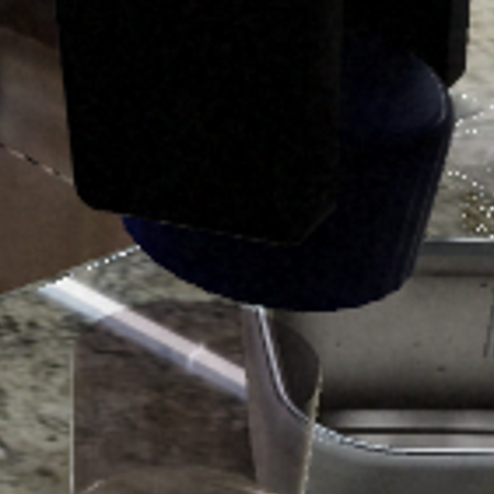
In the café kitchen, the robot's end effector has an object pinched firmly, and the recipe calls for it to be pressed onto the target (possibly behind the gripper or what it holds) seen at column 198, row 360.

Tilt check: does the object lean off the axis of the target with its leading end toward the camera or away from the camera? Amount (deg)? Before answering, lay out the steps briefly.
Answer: If it were straight, the object would be seen about 65° from end-on
It's seen about 60° from end-on
Its upper end leans 65 - 60 = 5° toward the camera, so its leading end points away from the camera
Answer: 5° away
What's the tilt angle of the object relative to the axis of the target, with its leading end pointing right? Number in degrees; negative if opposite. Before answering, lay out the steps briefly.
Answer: Leading end at [270, 221]
10 mm back along its center line: [289, 132]
If it were straight, that would be at [280, 127]
The difference has a component of 9.7 px right
At about 10.33 px/mm, that's 9.7 / 10.33 = 0.9 mm
Its upper end leans asin(0.9 / 10) = 5° that way, so its leading end points left
Answer: -5
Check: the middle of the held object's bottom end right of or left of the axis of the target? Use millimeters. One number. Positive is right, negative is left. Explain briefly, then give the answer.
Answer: Leading end at [270, 221], target at [198, 360]
Gap along the axis ≈ 12.6 mm
Pushed straight on, it lands at [259, 329]
Its miss has a component of 57.5 px right
Scale that way ≈ 9.53 px/mm
Offset = 57.5 / 9.53 = 6.0 mm
Answer: 6.0
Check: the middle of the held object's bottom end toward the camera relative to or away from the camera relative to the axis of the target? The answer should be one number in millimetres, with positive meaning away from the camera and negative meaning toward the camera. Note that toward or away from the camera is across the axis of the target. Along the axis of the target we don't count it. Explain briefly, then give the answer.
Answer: Leading end at [270, 221], target at [198, 360]
Gap along the axis ≈ 12.6 mm
Pushed straight on, it lands at [259, 329]
Its miss has a component of 36.7 px away from the camera
Scale that way ≈ 4.89 px/mm
Offset = 36.7 / 4.89 = 7.5 mm
Answer: 7.5
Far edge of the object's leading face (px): [275, 149]
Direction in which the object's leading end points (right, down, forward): [-0.18, 0.73, 0.65]
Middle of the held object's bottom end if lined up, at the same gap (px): [206, 249]
